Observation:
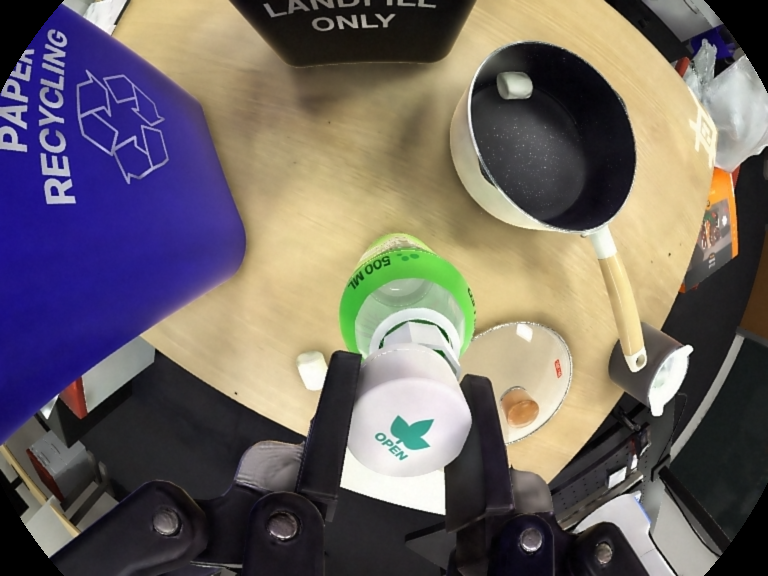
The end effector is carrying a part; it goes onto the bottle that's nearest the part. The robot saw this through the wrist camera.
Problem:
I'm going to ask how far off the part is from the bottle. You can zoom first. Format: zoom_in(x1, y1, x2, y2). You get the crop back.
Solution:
zoom_in(300, 260, 530, 490)
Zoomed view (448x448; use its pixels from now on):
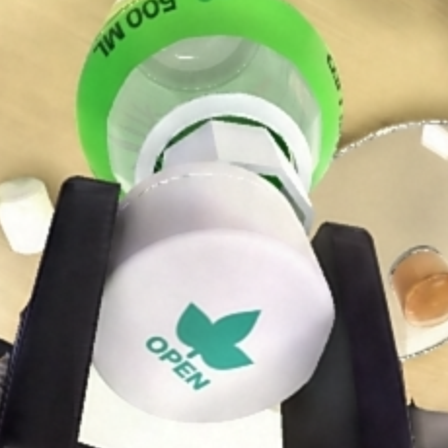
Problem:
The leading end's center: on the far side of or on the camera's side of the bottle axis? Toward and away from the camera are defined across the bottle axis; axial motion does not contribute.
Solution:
far side
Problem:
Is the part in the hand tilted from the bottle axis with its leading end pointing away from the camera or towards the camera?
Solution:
away
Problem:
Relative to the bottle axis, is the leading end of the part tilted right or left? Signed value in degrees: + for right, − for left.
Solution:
-1
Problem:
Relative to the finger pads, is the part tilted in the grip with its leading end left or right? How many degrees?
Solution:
0 degrees
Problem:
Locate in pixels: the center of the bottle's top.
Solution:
(235, 232)
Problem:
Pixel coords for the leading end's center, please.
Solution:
(201, 255)
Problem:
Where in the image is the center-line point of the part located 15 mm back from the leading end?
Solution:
(209, 313)
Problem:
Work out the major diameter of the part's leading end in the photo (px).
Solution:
201
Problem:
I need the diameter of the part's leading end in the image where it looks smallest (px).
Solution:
172
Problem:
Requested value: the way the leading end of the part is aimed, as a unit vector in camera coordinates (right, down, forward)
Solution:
[0.00, -0.17, 0.99]
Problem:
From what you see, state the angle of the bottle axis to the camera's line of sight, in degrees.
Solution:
31
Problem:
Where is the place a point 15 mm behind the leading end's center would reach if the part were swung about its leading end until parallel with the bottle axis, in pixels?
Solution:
(206, 318)
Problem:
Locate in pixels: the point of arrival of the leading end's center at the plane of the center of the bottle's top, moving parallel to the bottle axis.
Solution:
(200, 245)
